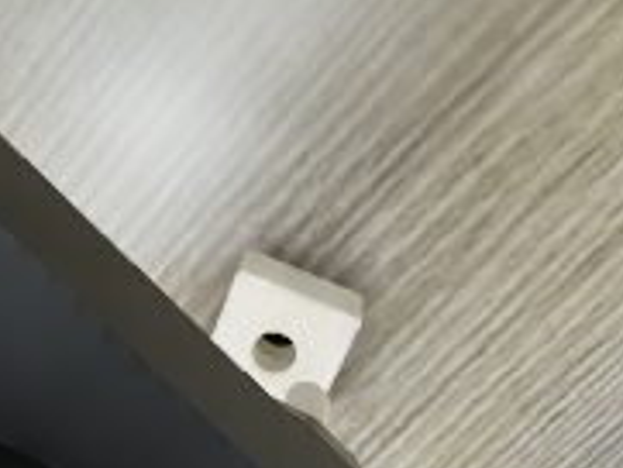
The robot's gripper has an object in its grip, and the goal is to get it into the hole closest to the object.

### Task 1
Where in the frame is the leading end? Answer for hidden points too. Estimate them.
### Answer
[306, 400]
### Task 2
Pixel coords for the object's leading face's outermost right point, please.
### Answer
[328, 405]
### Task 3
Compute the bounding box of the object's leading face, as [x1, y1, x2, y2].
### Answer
[283, 379, 328, 420]
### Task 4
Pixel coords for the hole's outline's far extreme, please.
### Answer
[269, 373]
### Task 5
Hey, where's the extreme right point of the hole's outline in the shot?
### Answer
[295, 358]
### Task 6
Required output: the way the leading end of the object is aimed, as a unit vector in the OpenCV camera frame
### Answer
[0.08, -0.36, 0.93]
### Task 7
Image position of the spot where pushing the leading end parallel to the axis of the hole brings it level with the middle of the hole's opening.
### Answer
[314, 352]
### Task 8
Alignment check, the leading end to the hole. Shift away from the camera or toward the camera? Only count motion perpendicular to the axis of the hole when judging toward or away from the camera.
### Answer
Away
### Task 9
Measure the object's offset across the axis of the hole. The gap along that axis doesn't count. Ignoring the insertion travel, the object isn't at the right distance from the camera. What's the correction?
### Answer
Move it farther from the camera.
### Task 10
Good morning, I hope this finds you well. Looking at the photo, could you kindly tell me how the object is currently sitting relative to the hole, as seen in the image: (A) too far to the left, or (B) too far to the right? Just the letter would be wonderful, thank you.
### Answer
B
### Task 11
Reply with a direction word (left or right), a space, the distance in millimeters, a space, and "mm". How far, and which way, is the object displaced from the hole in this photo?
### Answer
right 8.7 mm
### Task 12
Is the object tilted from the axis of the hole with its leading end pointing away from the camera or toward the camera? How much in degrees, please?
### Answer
Unclear from this view: somewhere between 31° toward and 16° away. A closer look or another angle would help.
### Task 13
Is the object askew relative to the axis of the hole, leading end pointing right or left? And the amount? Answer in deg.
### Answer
Unclear from this view: somewhere between 7° left and 36° right. A closer look or another angle would help.
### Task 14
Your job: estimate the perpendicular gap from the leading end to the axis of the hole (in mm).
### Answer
9.0 mm
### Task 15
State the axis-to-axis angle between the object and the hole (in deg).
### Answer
3°
